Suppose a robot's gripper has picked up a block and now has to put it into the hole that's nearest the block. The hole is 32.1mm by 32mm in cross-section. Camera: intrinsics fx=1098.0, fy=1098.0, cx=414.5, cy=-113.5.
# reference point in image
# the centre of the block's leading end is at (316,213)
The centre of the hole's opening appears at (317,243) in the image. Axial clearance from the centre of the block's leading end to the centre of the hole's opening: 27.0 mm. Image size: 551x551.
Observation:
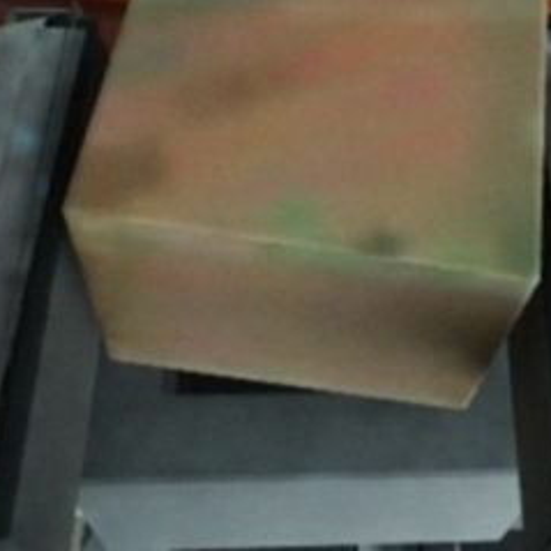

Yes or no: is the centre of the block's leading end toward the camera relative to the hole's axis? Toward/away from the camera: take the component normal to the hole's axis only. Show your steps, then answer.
Leading end at (316,213), hole at (317,243)
Gap along the axis ≈ 27.0 mm
Pushed straight in, it lands at (310,315)
Its miss has a component of 72.0 px toward the camera
Scale that way ≈ 8.92 px/mm
Offset = 72.0 / 8.92 = 8.1 mm
So: Yes
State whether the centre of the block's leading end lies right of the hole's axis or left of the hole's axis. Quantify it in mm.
Left, 0.3 mm
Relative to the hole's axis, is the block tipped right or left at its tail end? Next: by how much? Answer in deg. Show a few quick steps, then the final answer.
Leading end at (316,213)
20 mm back along its center line: (329,108)
If it were straight, that would be at (321,105)
The difference has a component of 7.3 px right
At about 13.08 px/mm, that's 7.3 / 13.08 = 0.6 mm
Its tail end leans asin(0.6 / 20) = 2° that way, so its leading end points left
So: Right, 2°
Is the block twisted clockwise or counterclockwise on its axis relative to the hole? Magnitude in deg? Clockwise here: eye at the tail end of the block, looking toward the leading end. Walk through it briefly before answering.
Across its leading end, its midline runs from (153,189) to (477,236)
Matched to the hole, that would run from (148,211) to (477,215)
So it's rolled about 8° clockwise
So: Clockwise, 8°
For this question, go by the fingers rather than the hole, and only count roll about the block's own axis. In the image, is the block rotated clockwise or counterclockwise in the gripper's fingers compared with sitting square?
clockwise
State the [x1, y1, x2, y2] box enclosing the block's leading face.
[106, 48, 487, 411]
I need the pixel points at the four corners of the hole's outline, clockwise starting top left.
(188,115), (448,117), (466,390), (160,395)
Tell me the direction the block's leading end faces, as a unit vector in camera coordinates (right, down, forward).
[-0.12, 0.63, 0.77]
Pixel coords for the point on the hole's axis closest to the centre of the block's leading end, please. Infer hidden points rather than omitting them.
(324,132)
